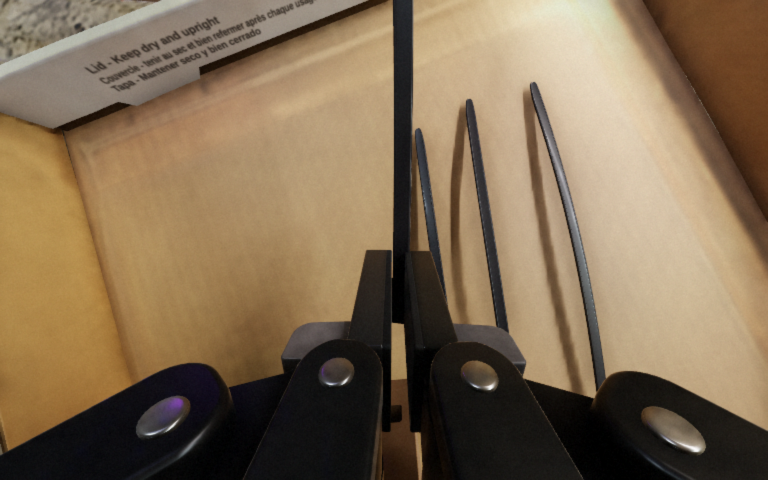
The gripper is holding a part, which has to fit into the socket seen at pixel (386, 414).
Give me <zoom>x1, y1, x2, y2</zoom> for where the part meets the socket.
<zoom>310, 180, 610, 480</zoom>
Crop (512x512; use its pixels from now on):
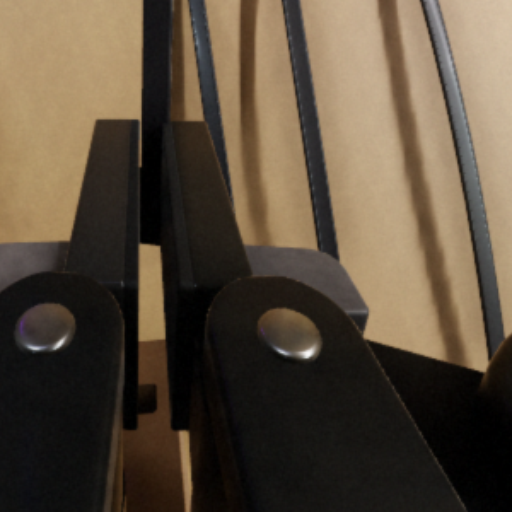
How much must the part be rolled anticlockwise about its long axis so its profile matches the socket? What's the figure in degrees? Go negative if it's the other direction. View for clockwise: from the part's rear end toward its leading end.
12
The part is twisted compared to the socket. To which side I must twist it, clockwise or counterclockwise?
Counterclockwise
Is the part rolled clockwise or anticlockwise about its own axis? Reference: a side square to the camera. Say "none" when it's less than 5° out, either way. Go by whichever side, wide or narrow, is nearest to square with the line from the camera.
clockwise
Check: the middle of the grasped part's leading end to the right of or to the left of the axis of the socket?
right
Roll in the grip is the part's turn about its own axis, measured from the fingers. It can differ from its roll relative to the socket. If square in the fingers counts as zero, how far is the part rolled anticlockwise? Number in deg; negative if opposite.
-12
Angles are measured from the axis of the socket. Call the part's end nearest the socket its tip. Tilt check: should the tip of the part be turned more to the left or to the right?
right
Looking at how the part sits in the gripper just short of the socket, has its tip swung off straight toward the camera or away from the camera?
Its tip has swung 9° away from the camera.
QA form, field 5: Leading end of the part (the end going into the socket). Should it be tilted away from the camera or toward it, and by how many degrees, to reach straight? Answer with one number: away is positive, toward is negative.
-9°
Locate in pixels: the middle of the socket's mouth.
(131, 399)
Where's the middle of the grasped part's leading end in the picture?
(152, 239)
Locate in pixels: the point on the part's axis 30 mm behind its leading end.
(149, 68)
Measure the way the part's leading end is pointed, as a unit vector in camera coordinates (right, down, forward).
[0.03, 0.97, 0.26]
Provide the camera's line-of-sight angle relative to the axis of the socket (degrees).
51°
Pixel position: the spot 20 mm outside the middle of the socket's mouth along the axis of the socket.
(117, 294)
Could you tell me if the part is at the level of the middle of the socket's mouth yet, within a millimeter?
no
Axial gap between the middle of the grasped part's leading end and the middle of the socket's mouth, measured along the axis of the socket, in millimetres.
28.9 mm
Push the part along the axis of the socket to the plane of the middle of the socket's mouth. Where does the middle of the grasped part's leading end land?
(171, 392)
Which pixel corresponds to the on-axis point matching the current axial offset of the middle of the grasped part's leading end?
(110, 245)
